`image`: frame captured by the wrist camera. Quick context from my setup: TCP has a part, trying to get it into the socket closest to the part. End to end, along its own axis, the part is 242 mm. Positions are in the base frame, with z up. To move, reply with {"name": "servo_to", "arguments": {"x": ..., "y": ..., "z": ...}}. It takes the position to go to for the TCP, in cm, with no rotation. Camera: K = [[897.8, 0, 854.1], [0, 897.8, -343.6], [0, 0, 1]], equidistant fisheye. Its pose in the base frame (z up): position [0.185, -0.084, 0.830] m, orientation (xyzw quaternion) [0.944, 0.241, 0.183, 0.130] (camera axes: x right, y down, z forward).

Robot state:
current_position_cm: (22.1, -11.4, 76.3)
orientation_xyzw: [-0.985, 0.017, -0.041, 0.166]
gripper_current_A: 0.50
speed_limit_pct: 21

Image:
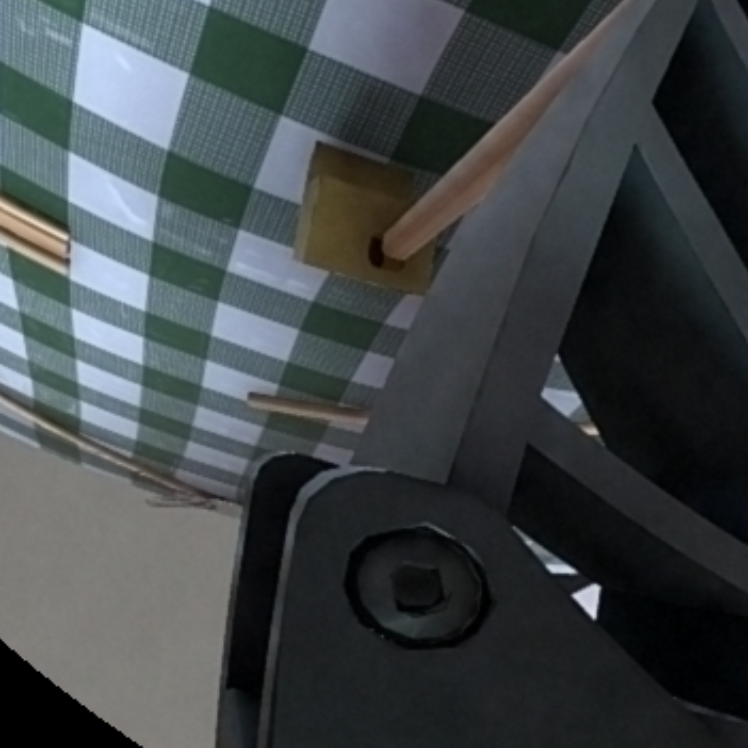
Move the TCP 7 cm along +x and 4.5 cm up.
{"name": "servo_to", "arguments": {"x": 29.1, "y": -11.4, "z": 80.8}}
